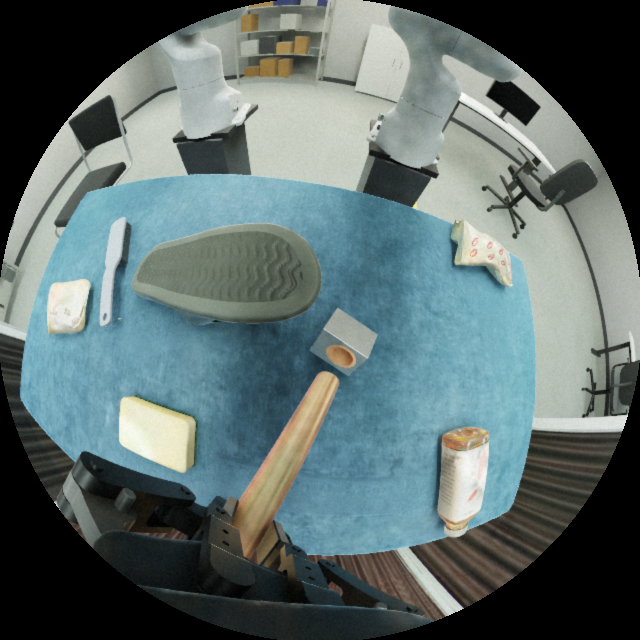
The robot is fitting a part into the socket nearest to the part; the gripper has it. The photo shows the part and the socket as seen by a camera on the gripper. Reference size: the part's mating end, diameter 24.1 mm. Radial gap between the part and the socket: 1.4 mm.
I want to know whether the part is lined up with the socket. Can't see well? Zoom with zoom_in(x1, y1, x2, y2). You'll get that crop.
zoom_in(240, 320, 400, 480)
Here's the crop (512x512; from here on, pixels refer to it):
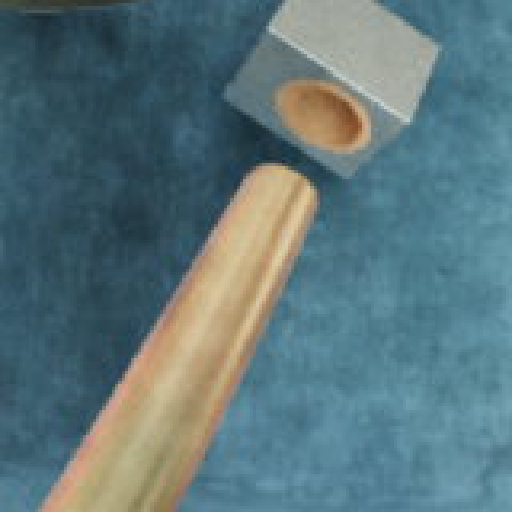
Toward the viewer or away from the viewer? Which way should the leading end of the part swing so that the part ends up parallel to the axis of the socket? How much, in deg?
12° toward
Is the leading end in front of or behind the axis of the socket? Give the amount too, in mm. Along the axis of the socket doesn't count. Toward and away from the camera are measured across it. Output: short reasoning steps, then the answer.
Leading end at [281, 192], socket at [322, 117]
Gap along the axis ≈ 29.1 mm
Pushed straight in, it lands at [318, 125]
Its miss has a component of 8.5 px away from the viewer
Scale that way ≈ 1.86 px/mm
Offset = 8.5 / 1.86 = 4.6 mm
So: 4.6 mm behind
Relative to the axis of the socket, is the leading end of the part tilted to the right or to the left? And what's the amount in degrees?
2° left
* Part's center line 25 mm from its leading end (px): [251, 251]
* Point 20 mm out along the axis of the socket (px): [297, 163]
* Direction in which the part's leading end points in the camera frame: [0.36, -0.46, 0.81]
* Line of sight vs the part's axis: 48°
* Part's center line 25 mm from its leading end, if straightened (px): [244, 257]
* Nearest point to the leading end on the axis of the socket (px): [285, 185]
